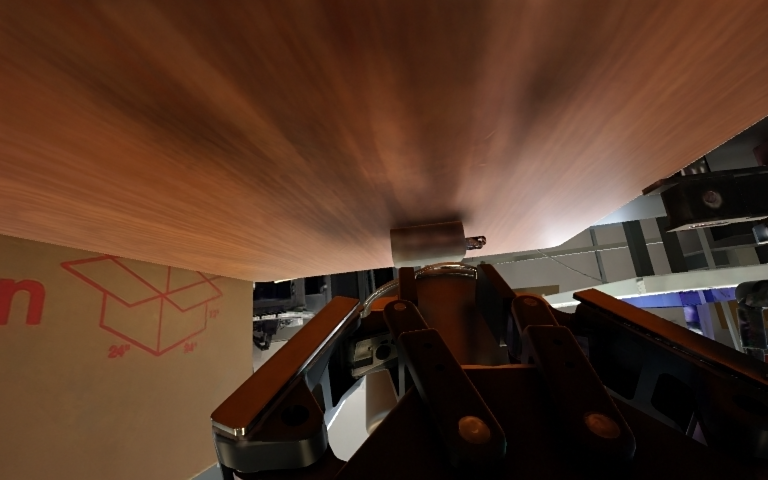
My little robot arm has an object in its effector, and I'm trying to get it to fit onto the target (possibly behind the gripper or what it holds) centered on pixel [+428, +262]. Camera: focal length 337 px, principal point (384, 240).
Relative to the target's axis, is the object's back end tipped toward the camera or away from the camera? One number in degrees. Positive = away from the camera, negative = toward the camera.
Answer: -28

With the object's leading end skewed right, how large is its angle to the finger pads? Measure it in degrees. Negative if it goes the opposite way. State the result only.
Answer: -1
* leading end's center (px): (434, 313)
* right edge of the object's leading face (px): (513, 304)
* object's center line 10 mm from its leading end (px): (436, 327)
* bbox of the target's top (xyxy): [392, 254, 467, 269]
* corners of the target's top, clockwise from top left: (392, 262), (467, 254), (460, 262), (395, 269)
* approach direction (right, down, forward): [-0.09, -0.97, 0.24]
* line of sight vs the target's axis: 81 degrees
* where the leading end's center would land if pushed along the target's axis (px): (428, 261)
